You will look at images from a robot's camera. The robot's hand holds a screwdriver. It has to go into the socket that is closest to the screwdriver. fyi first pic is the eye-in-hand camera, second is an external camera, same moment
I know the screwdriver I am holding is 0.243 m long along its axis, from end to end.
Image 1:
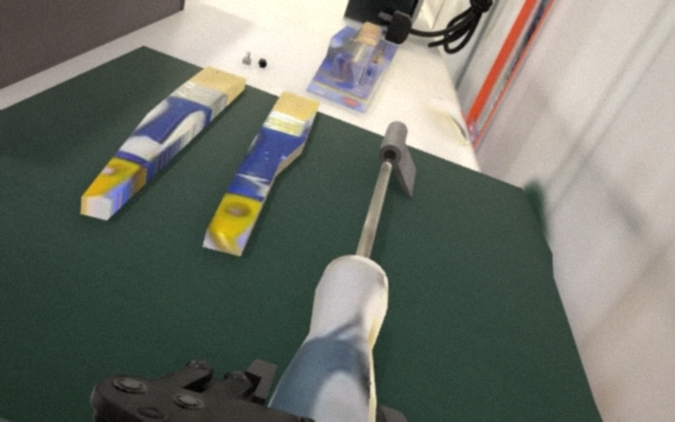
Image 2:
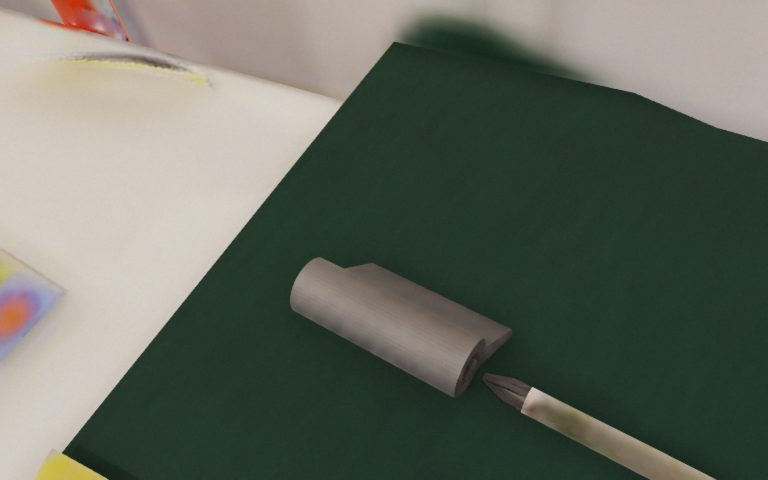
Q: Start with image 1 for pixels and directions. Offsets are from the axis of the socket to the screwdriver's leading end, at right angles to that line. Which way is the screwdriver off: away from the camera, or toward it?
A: away
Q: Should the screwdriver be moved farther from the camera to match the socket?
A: No
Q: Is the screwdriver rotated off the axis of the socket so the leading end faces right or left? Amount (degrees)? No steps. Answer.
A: Left, 1°
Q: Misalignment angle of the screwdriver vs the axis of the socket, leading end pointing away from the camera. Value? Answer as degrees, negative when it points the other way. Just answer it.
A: -1
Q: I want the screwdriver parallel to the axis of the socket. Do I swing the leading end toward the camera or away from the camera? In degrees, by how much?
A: Away, 1°
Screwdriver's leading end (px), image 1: [388, 159]
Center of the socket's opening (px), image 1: [389, 155]
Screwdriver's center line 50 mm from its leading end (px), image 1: [379, 199]
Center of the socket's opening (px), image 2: [470, 368]
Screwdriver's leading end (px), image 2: [483, 377]
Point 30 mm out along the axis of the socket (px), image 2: [606, 438]
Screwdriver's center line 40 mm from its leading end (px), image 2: [672, 471]
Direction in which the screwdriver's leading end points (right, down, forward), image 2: [-0.85, -0.38, 0.37]
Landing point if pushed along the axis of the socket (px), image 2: [470, 370]
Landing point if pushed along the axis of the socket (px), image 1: [389, 157]
